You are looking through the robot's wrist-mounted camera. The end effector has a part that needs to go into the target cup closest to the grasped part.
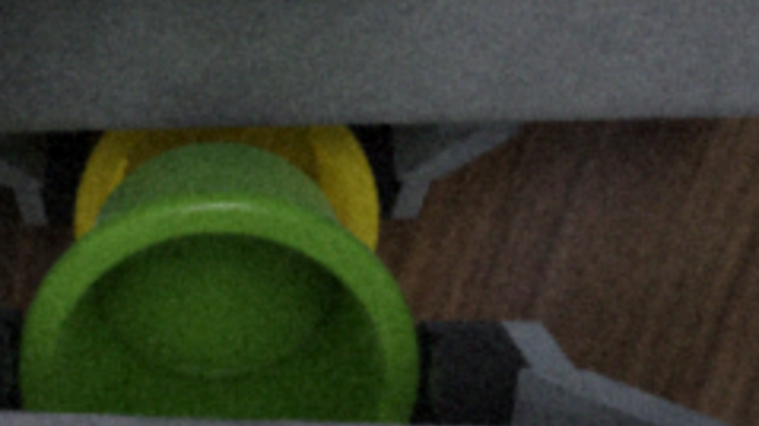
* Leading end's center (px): (215, 264)
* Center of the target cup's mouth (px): (226, 231)
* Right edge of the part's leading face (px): (344, 255)
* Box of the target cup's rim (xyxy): [102, 106, 350, 344]
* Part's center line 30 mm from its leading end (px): (216, 359)
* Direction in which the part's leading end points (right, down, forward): [0.06, -0.50, 0.86]
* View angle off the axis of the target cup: 17 degrees
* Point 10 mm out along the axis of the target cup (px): (227, 247)
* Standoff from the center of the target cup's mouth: 29.4 mm
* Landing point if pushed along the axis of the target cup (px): (212, 213)
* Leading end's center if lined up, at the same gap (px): (230, 285)
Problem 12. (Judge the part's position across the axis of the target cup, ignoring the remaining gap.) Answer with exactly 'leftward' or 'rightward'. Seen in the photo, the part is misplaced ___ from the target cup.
leftward
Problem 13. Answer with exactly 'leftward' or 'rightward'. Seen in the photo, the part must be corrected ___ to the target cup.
rightward
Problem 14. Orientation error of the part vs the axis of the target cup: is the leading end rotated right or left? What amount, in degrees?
Right, 1 degree
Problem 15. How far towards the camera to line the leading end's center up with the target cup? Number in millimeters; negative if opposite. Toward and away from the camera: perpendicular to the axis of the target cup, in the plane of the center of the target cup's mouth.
-3.5
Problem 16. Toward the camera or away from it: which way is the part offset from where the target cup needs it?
Toward
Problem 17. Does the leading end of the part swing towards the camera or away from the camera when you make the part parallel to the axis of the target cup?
Away
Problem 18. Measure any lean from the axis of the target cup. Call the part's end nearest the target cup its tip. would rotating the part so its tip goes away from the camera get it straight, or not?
yes
